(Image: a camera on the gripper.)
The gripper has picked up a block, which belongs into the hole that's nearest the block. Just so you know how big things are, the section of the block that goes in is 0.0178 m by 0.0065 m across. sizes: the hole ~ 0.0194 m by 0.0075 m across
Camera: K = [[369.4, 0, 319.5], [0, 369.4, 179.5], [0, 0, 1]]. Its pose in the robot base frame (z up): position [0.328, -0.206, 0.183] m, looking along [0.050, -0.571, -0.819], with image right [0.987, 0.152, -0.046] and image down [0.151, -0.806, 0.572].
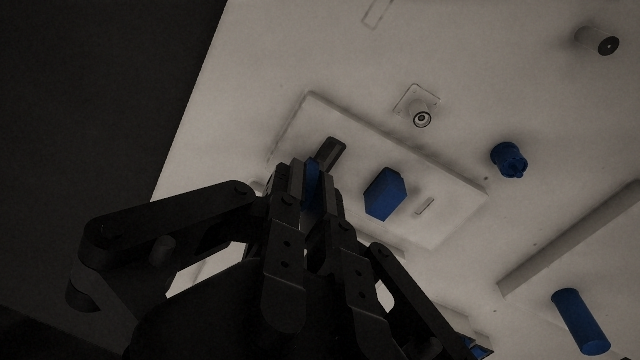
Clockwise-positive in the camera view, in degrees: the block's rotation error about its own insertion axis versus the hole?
8°
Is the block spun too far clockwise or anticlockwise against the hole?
clockwise
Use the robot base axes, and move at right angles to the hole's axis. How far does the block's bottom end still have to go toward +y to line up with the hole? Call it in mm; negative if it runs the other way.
8
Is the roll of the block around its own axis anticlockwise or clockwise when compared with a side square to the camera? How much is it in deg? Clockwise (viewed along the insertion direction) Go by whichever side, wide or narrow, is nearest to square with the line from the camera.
31° clockwise
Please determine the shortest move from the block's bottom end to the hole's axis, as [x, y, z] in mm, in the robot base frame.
[10.6, 7.7, 0.0]
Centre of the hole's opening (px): [326, 156]
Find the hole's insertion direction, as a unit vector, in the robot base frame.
[0.00, 0.00, -1.00]
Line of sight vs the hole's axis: 31°
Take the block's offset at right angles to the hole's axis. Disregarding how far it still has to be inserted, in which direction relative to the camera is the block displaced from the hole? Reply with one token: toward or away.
away
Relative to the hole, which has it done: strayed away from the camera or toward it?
away
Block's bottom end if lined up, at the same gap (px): [326, 161]
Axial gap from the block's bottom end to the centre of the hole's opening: 4 mm
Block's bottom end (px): [304, 170]
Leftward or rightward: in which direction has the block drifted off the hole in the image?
Leftward
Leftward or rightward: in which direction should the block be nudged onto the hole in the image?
Rightward
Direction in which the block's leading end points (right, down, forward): [0.03, -0.58, 0.81]
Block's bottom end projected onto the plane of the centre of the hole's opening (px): [305, 165]
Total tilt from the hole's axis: 1°
